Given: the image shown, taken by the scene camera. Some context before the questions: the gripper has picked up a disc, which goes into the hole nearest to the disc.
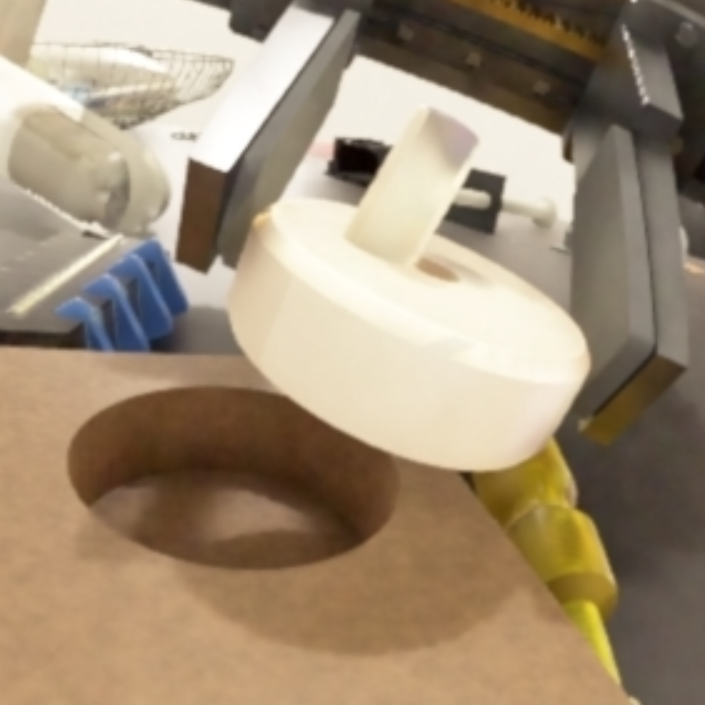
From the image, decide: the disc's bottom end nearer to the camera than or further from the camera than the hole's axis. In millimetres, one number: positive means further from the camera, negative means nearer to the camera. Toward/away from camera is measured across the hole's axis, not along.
0
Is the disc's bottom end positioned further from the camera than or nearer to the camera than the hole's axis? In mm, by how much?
0 mm
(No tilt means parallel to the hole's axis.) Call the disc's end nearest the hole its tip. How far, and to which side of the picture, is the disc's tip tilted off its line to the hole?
14.0° to the left
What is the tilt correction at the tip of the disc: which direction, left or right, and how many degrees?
Right, 14.0°
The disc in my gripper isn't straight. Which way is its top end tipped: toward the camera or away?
Toward the camera.
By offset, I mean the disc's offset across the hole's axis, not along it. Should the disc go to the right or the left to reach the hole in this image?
The left
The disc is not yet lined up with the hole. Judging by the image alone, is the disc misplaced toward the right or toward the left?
Toward the right
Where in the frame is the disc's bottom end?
(389, 362)
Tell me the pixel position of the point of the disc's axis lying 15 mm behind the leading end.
(442, 245)
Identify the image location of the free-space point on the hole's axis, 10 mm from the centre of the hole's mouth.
(243, 390)
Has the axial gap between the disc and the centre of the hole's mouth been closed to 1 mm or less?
no
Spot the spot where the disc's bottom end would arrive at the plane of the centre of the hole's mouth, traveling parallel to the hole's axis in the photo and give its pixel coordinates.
(365, 481)
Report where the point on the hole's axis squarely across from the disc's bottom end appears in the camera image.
(249, 342)
